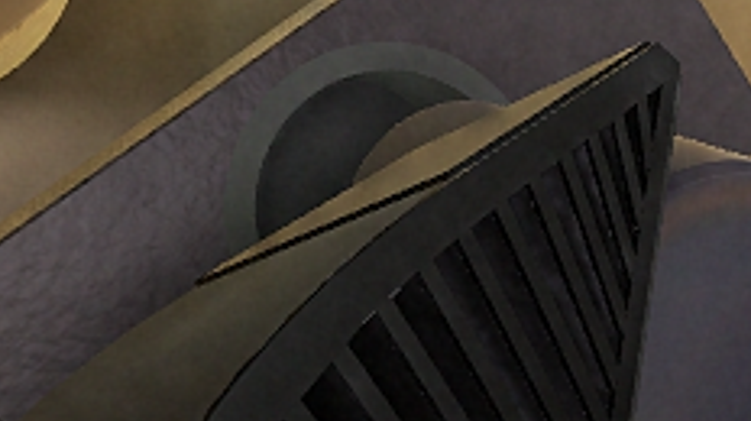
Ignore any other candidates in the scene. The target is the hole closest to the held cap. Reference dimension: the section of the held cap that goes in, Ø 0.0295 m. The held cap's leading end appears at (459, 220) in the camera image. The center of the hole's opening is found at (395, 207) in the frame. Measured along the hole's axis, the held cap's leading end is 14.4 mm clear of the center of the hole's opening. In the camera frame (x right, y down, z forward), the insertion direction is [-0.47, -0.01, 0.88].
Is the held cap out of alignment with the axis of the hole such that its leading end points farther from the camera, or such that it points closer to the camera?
Closer

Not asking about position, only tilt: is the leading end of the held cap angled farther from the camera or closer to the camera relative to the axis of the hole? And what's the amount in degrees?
Closer, 7°

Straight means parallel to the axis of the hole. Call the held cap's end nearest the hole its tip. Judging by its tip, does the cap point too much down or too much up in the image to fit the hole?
up

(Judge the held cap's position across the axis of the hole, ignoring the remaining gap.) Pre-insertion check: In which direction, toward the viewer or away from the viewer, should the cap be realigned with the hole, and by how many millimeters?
Toward the viewer, 2.6 mm

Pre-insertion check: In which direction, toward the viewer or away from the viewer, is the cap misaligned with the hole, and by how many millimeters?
Away from the viewer, 2.6 mm

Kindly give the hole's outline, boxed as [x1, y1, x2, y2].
[256, 70, 520, 344]

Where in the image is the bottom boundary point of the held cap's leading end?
(429, 336)

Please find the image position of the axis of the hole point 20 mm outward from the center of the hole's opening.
(456, 216)

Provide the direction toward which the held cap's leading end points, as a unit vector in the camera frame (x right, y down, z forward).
[-0.52, -0.23, 0.82]

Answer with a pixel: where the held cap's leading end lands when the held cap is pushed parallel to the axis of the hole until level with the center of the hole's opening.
(416, 213)

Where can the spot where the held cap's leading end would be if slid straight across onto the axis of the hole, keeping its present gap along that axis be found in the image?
(437, 213)

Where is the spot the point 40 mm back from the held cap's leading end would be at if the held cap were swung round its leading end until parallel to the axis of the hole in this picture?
(649, 250)
